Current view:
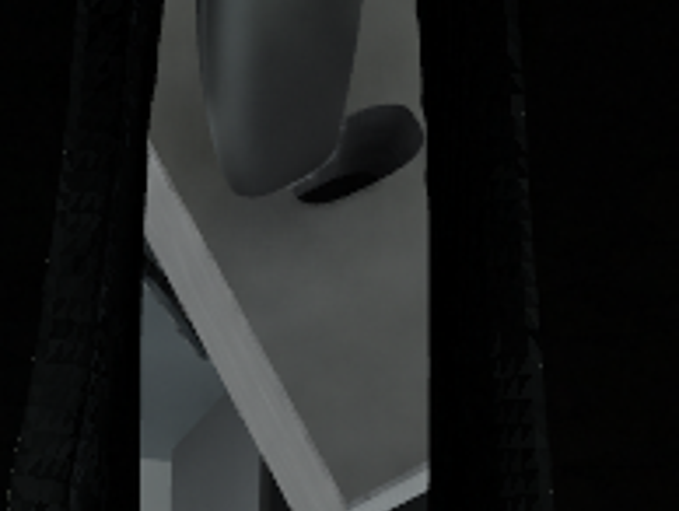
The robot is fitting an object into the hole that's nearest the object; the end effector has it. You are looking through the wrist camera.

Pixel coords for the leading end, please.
[279, 160]
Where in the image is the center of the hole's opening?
[353, 153]
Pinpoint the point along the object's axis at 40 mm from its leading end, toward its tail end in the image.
[280, 22]
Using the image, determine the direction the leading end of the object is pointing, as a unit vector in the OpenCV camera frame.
[0.09, 0.33, 0.94]
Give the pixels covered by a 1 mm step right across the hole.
12.0
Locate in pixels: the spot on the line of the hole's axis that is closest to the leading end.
[359, 139]
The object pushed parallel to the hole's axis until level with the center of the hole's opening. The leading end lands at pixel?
[275, 174]
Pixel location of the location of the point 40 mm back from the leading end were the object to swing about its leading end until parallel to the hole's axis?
[319, 22]
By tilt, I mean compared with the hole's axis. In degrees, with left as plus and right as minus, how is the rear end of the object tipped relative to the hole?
+4°
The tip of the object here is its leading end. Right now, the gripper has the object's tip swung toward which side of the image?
Right
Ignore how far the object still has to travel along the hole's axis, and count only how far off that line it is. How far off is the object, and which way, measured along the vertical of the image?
1.8 mm toward the bottom
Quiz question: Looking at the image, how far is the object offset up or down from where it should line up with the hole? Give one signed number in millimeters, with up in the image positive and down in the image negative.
-1.8 mm
